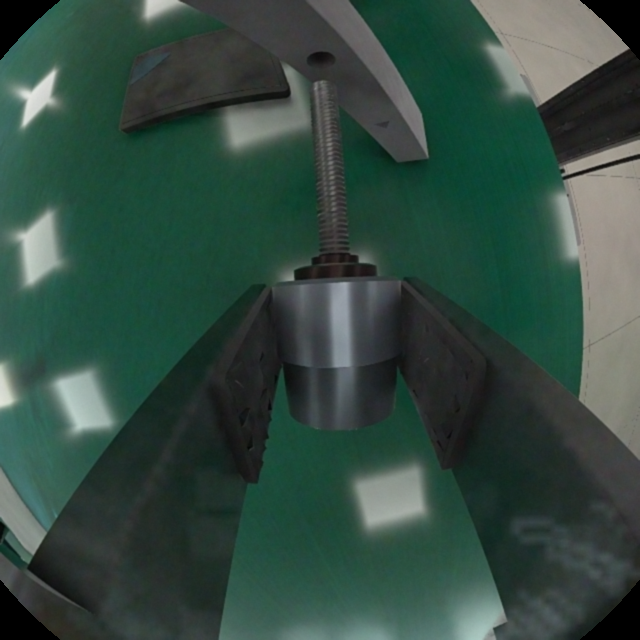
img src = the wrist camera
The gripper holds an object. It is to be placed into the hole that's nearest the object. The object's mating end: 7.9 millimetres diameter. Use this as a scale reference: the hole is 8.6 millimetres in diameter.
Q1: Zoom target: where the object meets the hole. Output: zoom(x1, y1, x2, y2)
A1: zoom(240, 30, 380, 170)
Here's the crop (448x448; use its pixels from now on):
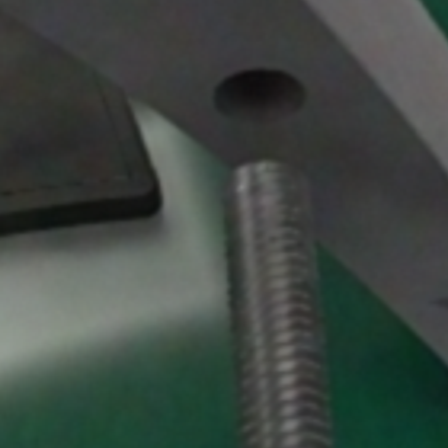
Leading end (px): [265, 187]
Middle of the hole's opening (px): [259, 97]
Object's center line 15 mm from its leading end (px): [275, 311]
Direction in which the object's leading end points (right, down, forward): [-0.06, -0.99, -0.12]
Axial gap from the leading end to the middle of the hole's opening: 1.0 cm
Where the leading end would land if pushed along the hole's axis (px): [260, 117]
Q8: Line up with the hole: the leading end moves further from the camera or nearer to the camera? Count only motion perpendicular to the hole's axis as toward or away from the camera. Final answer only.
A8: Nearer
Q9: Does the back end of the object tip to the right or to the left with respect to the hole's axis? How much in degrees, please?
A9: 1 deg right
